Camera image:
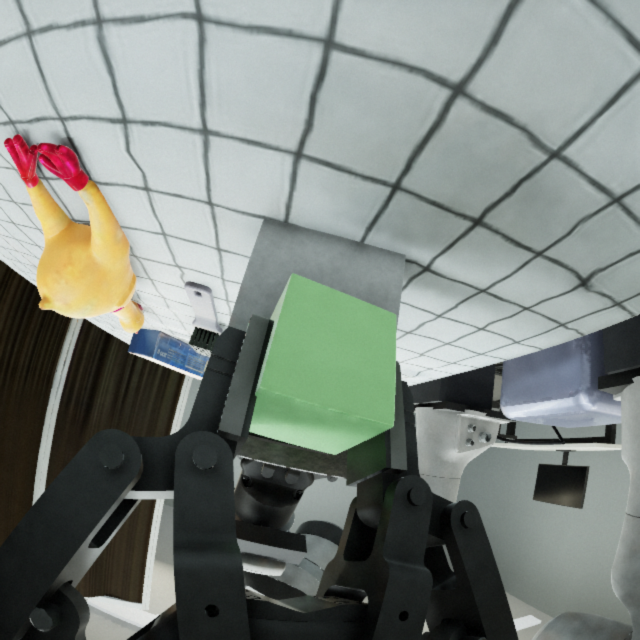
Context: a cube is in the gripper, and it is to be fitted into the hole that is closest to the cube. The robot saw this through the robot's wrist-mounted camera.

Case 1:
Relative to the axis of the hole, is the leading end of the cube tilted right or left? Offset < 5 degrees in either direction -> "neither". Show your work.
Leading end at (297, 393)
30 mm back along its center line: (332, 354)
If it were straight, that would be at (304, 384)
The difference has a component of 28.7 px right
At about 3.76 px/mm, that's 28.7 / 3.76 = 7.6 mm
Its back end leans asin(7.6 / 30) = 15° that way, so its leading end points left
Answer: Left
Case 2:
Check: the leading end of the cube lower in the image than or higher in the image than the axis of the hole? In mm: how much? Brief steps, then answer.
Leading end at (297, 393), hole at (294, 397)
Gap along the axis ≈ 20.5 mm
Pushed straight in, it lands at (293, 397)
Its miss has a component of 0.4 px toward the top of the picture
Scale that way ≈ 2.42 px/mm
Offset = 0.4 / 2.42 = 0.2 mm
Answer: Higher, 0.2 mm
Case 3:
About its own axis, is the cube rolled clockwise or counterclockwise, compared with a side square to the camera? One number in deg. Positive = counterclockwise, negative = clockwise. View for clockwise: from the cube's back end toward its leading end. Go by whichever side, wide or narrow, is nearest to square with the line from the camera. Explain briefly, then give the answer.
Across its leading end, its midline runs from (249, 377) to (341, 406)
Square to the camera, that would run from (260, 360) to (334, 425)
So it's rolled about 27° counterclockwise
Answer: +27
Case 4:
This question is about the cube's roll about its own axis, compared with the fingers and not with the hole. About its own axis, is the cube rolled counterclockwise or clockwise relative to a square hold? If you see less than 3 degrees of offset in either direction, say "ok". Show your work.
Across its leading end, its midline runs from (249, 377) to (341, 406)
Square in the fingers, that would run from (249, 379) to (342, 405)
So it's rolled about 2° clockwise
Answer: ok
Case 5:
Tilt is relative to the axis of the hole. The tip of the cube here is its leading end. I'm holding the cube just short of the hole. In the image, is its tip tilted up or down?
Down
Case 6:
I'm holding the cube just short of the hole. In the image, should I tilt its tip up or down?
Up
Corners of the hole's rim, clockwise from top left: (260, 339), (349, 360), (329, 455), (237, 434)
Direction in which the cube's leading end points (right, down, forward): [-0.37, 0.54, 0.76]
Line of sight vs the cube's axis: 28 degrees
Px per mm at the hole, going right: 2.4
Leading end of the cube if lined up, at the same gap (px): (297, 393)
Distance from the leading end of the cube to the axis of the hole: 0.3 mm
